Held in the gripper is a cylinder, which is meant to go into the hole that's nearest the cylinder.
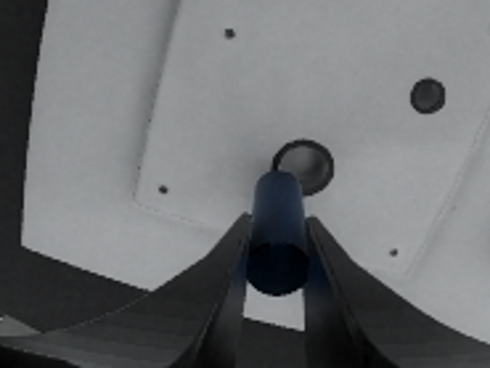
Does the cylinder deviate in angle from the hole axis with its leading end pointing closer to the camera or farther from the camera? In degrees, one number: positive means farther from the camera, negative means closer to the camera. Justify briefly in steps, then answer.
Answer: If it were straight, the cylinder would be seen about 28° from end-on
It's seen about 23° from end-on
Its rear end leans 28 - 23 = 5° closer to the camera, so its leading end points farther from the camera
=> +5
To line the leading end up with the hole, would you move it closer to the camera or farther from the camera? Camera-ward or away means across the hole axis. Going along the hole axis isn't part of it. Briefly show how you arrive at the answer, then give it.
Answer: Leading end at (278, 192), hole at (303, 169)
Gap along the axis ≈ 5.8 mm
Pushed straight in, it lands at (278, 184)
Its miss has a component of 13.6 px farther from the camera
Scale that way ≈ 2.58 px/mm
Offset = 13.6 / 2.58 = 5.3 mm
=> closer
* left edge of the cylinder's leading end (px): (254, 193)
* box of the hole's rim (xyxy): [278, 146, 327, 191]
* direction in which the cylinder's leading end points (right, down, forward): [0.06, -0.24, 0.97]
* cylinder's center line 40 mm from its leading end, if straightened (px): (277, 262)
